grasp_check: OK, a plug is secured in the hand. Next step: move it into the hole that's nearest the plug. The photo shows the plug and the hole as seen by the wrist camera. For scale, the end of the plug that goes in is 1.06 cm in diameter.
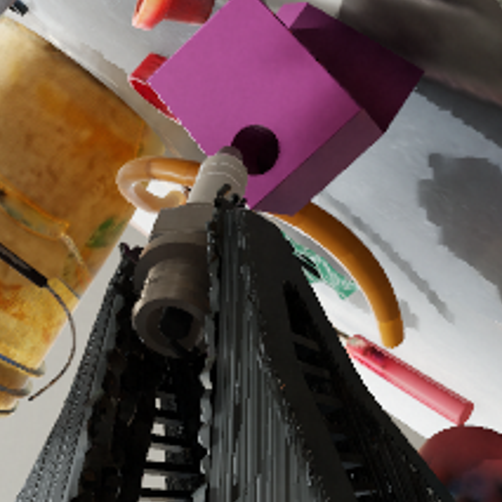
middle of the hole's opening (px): (254, 150)
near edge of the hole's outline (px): (277, 158)
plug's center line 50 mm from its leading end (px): (183, 300)
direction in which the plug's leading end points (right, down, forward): [0.23, -0.45, 0.86]
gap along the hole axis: 1.1 cm
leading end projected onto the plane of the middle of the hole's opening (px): (244, 161)

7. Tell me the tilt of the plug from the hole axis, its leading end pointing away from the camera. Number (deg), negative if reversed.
22

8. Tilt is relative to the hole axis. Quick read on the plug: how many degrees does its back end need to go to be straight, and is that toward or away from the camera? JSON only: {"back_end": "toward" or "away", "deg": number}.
{"back_end": "away", "deg": 22}

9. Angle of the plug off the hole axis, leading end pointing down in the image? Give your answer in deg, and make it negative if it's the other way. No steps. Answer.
-29

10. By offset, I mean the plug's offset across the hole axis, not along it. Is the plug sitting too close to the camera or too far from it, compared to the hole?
Too far

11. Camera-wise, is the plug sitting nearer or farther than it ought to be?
farther
